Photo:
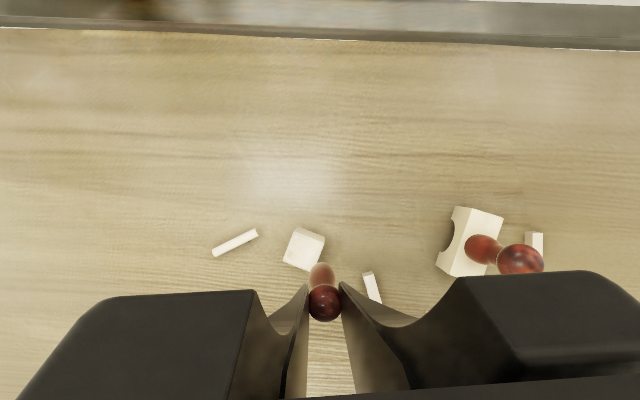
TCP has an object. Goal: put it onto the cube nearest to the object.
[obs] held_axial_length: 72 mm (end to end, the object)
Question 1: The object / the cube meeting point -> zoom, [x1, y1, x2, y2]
[250, 200, 390, 340]
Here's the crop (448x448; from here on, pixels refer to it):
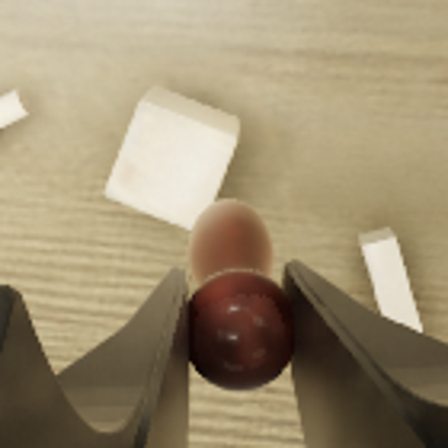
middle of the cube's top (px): [170, 168]
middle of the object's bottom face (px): [228, 235]
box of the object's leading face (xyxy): [192, 198, 265, 273]
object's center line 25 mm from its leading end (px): [233, 264]
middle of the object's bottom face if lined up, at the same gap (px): [159, 199]
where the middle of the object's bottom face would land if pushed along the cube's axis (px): [231, 200]

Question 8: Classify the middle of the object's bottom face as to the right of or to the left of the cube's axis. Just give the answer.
right

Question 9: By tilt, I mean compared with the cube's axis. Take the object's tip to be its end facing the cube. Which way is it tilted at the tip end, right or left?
left

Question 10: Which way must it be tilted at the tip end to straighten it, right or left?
right

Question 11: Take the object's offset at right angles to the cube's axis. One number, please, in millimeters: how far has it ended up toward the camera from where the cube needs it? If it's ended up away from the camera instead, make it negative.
-5.3 mm

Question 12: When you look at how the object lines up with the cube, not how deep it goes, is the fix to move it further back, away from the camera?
No

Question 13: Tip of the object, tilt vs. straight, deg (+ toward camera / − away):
-6°

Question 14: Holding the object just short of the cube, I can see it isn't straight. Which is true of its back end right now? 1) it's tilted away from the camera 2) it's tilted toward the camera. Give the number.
2
